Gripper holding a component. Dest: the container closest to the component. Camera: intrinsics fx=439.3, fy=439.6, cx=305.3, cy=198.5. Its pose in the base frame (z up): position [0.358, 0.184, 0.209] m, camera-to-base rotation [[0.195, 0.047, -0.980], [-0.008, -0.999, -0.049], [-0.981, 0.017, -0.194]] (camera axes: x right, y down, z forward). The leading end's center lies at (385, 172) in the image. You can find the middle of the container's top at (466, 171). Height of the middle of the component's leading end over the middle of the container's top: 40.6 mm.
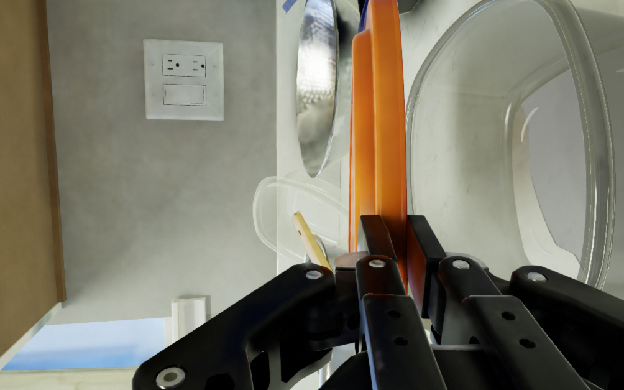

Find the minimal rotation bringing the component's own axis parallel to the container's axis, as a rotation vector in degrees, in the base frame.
[1, 16, 0]
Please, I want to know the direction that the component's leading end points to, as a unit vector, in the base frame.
[0.27, -0.01, -0.96]
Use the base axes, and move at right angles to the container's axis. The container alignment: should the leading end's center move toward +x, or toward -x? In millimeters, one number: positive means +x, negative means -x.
16
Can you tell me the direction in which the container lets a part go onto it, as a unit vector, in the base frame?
[0.00, 0.00, -1.00]
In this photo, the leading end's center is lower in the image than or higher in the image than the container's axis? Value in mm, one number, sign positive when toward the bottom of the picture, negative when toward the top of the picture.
0
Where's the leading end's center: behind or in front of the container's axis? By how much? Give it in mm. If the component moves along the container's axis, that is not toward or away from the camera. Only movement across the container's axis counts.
behind, 16 mm
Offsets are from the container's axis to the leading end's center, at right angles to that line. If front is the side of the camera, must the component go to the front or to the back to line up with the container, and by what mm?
To the front, 16 mm.
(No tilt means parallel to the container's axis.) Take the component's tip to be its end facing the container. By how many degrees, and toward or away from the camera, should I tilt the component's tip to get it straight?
16 degrees, away from the camera.
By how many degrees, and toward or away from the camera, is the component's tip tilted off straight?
16 degrees, toward the camera.
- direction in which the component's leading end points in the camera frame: [1.00, 0.01, -0.08]
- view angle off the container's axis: 59°
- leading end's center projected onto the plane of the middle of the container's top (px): (451, 172)
